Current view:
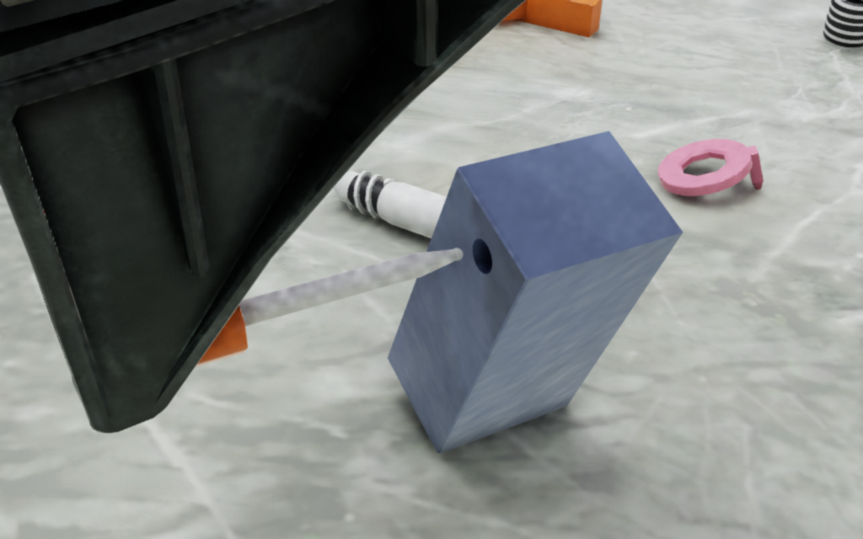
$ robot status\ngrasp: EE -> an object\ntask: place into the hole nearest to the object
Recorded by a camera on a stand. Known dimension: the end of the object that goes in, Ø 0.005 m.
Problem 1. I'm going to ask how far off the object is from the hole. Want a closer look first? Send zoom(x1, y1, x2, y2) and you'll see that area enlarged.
zoom(280, 110, 530, 360)
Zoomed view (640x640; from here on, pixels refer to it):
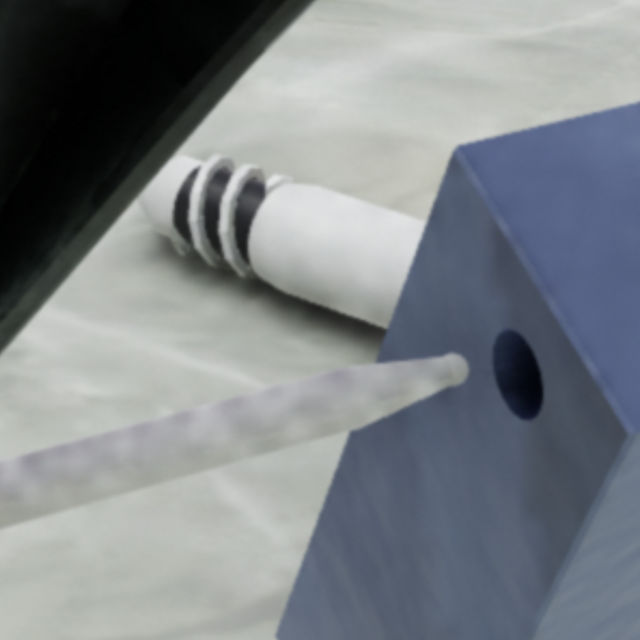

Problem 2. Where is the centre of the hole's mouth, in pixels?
[517, 375]

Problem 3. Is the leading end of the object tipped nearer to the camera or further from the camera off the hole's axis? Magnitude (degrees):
5° nearer

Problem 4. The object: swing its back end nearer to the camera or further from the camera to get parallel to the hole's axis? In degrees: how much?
5° nearer

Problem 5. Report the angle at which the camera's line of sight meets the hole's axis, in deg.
62

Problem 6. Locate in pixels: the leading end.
[466, 365]

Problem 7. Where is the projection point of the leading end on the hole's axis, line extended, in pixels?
[473, 387]

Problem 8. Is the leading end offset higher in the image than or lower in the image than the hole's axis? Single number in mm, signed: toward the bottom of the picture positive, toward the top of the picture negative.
-2

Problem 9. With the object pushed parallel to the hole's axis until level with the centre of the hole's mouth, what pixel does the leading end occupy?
[510, 353]

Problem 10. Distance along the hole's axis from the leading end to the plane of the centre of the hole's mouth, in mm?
4 mm

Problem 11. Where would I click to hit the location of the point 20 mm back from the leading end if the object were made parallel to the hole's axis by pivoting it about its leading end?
[245, 428]

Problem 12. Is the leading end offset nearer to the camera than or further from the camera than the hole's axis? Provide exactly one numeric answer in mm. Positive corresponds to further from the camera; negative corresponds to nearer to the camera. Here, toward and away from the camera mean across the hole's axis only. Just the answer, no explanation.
0
